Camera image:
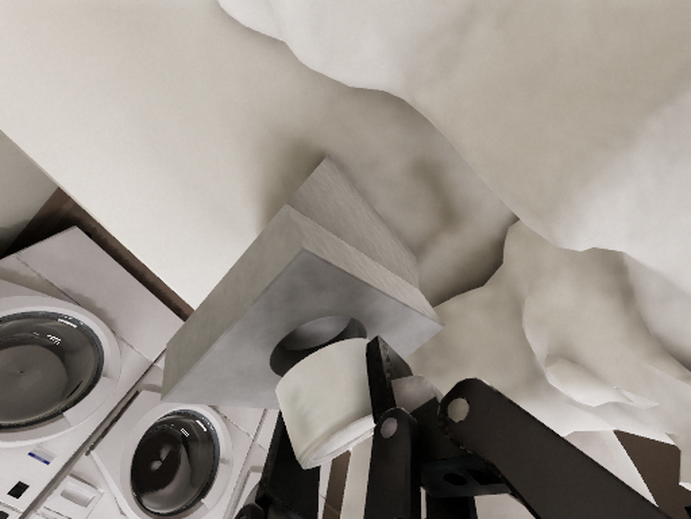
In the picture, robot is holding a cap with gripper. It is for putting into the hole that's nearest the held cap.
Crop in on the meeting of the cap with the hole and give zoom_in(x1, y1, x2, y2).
zoom_in(180, 270, 390, 480)
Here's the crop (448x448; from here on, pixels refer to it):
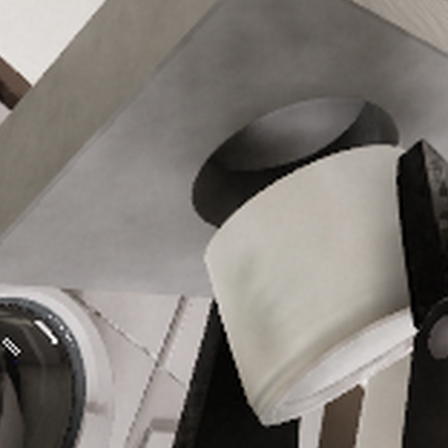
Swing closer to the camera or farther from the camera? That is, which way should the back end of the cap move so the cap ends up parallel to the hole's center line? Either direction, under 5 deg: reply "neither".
closer
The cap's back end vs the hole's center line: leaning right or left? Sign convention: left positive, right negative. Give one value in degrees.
-4
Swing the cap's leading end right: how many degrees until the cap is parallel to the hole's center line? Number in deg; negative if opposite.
4
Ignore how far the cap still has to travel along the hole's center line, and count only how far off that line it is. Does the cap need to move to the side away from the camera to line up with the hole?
Yes
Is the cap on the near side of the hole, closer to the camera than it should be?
Yes
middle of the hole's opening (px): (302, 170)
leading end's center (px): (316, 209)
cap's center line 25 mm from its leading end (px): (371, 340)
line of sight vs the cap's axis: 71 deg
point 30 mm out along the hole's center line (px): (349, 313)
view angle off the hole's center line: 59 deg
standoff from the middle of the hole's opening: 10.3 mm
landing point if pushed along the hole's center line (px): (301, 165)
